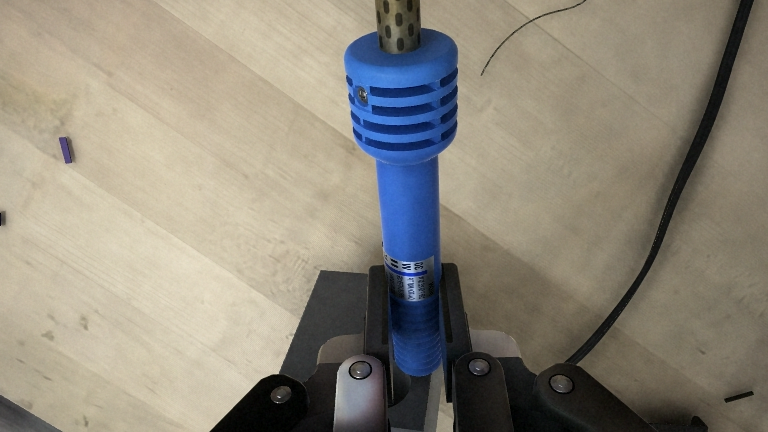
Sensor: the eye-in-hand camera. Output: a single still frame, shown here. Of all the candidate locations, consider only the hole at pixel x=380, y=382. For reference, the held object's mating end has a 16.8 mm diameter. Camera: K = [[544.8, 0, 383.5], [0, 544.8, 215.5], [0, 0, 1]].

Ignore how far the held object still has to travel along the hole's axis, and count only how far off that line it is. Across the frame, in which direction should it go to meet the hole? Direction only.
left
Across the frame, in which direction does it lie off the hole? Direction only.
right
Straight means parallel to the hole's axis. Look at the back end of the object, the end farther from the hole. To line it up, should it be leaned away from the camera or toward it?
Away
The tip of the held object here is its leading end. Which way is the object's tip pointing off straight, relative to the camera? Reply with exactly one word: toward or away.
away
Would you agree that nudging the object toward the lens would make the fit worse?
No
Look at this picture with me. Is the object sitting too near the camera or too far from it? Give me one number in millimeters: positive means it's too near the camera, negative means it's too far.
-1.0 mm
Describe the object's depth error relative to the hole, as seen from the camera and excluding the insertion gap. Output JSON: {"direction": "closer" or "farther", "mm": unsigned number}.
{"direction": "farther", "mm": 1.0}
